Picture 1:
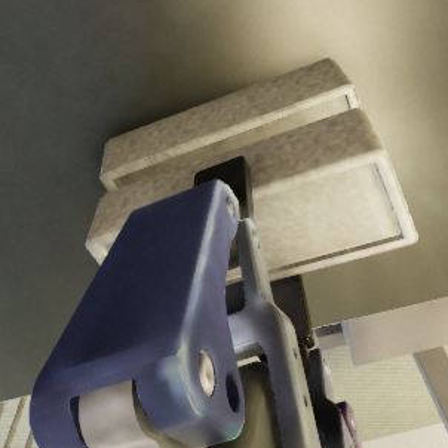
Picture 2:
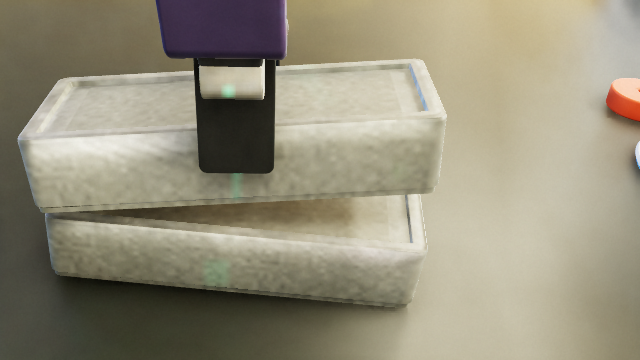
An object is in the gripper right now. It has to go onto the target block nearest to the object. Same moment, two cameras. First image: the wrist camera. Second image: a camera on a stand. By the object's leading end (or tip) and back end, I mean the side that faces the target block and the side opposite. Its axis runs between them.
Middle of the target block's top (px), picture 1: (241, 169)
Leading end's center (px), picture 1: (244, 189)
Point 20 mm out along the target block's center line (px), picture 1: (246, 198)
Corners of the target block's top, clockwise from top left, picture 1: (96, 176), (355, 81), (377, 162), (142, 246)
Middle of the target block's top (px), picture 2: (245, 193)
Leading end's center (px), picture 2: (242, 170)
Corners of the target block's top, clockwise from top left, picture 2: (86, 141), (418, 173), (430, 253), (40, 217)
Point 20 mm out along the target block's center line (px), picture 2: (247, 144)
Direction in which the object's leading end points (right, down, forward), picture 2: [0.05, 0.86, 0.50]
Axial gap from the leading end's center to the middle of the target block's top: 11 mm
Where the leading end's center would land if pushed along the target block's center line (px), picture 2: (241, 197)
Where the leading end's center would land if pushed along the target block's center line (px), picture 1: (241, 174)
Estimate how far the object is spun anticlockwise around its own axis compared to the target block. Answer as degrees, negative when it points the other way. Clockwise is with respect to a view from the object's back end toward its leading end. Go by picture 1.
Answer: 4
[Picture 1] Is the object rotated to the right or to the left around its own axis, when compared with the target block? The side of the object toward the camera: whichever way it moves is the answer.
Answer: Left
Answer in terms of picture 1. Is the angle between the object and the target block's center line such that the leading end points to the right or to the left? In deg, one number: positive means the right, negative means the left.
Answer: 8
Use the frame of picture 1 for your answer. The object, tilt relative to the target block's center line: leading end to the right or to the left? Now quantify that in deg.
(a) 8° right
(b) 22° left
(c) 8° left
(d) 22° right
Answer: a
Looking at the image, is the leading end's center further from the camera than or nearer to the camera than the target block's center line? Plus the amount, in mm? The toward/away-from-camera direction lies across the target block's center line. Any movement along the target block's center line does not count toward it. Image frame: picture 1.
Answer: Further, 3 mm
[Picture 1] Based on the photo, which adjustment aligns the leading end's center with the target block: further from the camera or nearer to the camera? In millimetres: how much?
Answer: Nearer, 3 mm
